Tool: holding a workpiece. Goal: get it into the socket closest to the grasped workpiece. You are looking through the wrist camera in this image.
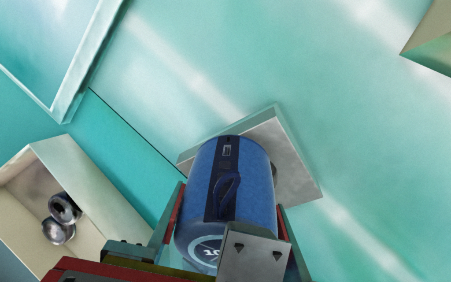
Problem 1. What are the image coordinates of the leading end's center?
[232, 163]
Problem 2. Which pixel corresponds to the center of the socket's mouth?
[242, 178]
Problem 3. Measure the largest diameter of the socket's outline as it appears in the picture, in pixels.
70
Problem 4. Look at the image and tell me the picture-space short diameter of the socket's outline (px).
50
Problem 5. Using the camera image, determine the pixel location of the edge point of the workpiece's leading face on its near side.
[232, 133]
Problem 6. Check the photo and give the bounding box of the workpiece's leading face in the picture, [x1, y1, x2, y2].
[195, 133, 269, 187]
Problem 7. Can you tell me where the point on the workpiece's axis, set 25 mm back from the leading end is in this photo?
[230, 182]
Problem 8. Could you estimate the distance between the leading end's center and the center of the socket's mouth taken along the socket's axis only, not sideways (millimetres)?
8.0
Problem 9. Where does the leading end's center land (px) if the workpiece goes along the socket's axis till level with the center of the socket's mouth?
[232, 158]
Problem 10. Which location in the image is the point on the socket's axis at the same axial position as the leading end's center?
[242, 183]
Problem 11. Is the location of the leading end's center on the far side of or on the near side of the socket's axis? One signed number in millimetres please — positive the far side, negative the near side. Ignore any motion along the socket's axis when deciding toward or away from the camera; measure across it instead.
-28.4
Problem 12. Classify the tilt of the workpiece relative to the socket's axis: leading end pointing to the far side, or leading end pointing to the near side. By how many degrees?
3 deg to the near side
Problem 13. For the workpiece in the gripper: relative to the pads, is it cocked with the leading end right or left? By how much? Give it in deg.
0 deg
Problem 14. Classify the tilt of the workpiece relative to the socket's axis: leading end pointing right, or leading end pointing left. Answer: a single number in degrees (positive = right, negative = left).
0
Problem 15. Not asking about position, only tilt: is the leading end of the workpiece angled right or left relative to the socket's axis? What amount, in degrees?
0 deg
